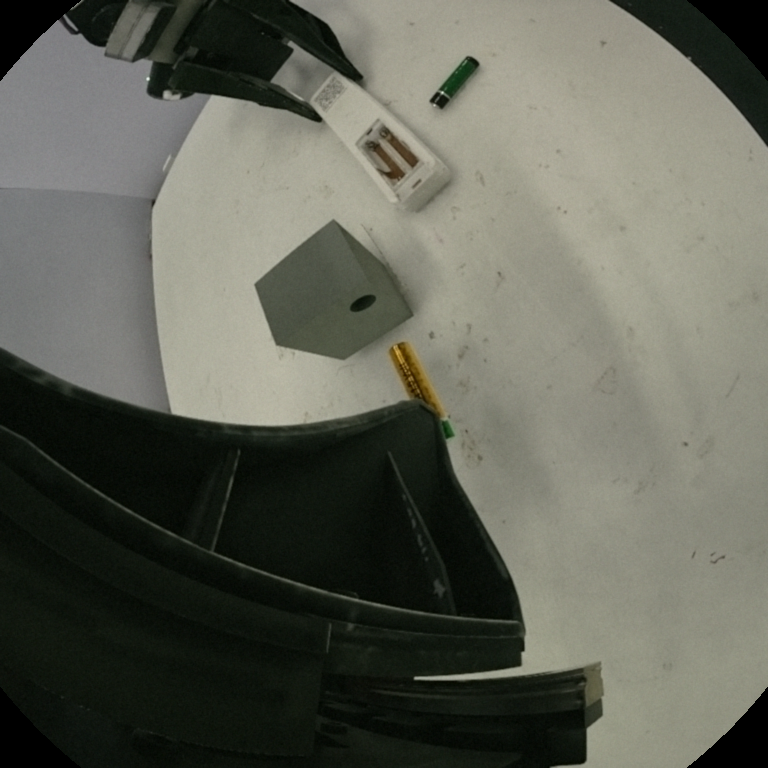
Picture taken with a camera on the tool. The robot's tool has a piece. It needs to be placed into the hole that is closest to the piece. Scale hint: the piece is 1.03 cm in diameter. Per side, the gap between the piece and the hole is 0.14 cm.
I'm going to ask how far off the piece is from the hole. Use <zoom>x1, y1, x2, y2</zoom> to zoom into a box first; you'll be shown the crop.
<zoom>270, 220, 480, 430</zoom>
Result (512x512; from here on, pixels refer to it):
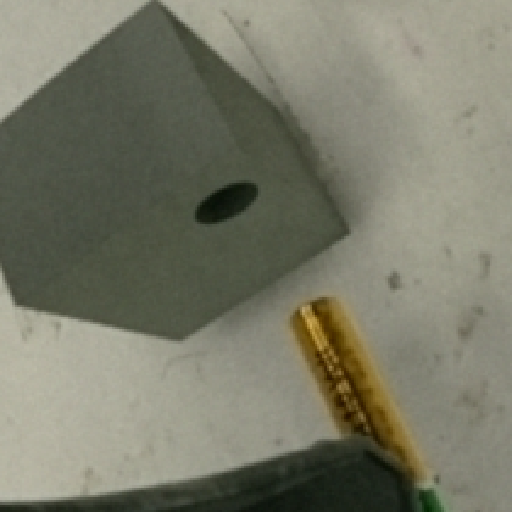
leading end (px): [314, 313]
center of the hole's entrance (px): [226, 203]
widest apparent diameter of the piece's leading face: 61 px
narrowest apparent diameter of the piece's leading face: 27 px
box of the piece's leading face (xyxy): [286, 295, 341, 331]
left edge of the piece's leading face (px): [286, 326]
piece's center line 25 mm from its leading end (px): [376, 441]
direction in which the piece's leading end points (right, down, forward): [-0.37, -0.85, 0.38]
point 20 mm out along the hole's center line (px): [273, 294]
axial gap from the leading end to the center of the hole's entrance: 28 mm
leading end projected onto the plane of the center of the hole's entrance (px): [245, 184]
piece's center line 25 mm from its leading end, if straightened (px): [382, 444]
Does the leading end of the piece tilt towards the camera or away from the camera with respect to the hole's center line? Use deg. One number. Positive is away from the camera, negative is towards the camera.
10
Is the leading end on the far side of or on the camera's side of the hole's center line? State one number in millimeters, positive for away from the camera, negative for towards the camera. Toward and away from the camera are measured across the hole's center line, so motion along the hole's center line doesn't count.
-3
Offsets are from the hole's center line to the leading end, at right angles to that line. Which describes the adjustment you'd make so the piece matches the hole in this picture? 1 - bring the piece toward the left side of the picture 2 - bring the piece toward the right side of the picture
1
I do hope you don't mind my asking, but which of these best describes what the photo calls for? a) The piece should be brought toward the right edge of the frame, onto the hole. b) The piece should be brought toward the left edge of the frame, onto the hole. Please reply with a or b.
b
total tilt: 10 deg
